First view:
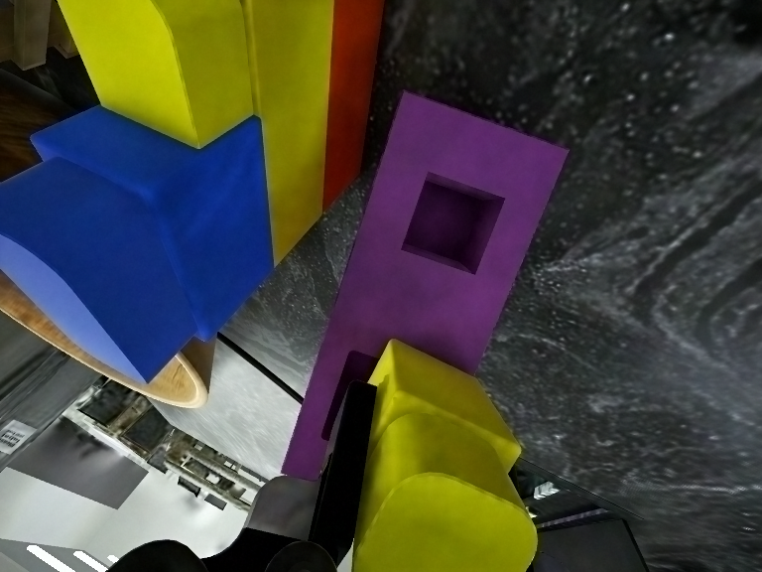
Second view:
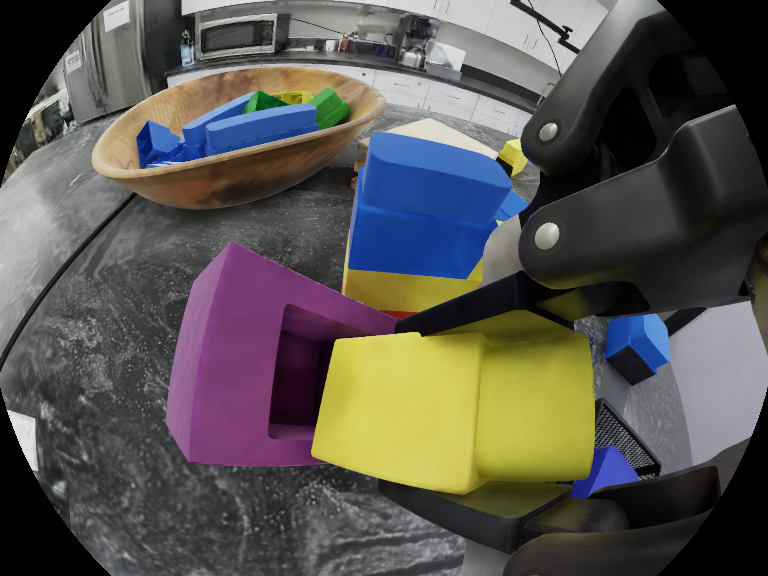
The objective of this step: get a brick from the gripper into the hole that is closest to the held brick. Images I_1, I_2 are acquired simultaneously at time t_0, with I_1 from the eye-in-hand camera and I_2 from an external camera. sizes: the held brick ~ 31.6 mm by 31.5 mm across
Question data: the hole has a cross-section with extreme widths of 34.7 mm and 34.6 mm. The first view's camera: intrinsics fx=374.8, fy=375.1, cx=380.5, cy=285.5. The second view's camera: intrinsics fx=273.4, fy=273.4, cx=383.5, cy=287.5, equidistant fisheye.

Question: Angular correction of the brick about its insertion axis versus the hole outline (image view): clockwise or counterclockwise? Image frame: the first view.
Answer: counterclockwise
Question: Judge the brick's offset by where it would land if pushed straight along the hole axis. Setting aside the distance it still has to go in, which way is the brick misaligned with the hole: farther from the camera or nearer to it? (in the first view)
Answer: Nearer
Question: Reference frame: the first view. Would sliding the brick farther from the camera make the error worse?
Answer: No
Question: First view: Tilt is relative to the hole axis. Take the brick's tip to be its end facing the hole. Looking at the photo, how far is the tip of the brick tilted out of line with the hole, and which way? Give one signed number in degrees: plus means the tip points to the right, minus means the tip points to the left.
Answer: -2.3°
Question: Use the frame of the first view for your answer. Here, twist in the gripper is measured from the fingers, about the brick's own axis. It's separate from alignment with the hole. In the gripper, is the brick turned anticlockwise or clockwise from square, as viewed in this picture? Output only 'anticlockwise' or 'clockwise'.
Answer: clockwise
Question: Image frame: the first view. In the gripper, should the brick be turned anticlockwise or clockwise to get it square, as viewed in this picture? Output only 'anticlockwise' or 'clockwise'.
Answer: anticlockwise
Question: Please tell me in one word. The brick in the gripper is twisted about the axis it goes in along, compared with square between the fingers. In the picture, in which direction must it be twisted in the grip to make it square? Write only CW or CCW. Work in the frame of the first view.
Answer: CCW
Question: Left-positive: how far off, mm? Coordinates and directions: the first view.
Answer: -9.9 mm
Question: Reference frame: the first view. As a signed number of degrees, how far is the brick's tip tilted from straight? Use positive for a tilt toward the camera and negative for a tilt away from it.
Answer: -2.4°
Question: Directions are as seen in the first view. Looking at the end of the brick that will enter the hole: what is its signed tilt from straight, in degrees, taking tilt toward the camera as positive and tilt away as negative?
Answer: -2.4°
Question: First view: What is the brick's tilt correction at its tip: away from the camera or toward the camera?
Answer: The tip needs 2.4° toward the camera.
